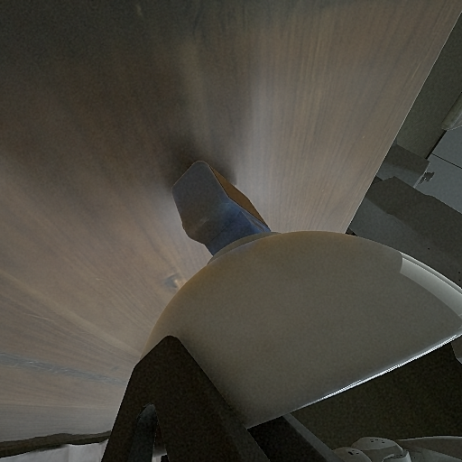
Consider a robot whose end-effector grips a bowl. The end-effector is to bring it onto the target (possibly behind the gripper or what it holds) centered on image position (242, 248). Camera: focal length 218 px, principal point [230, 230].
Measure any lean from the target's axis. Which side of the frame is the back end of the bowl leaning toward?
Left
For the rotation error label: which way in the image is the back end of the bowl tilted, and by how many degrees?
Left, 6.7°
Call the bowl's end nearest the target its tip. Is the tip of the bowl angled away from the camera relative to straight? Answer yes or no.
no
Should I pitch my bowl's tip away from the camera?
Yes.
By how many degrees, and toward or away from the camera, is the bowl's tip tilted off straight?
3.9 degrees, toward the camera.
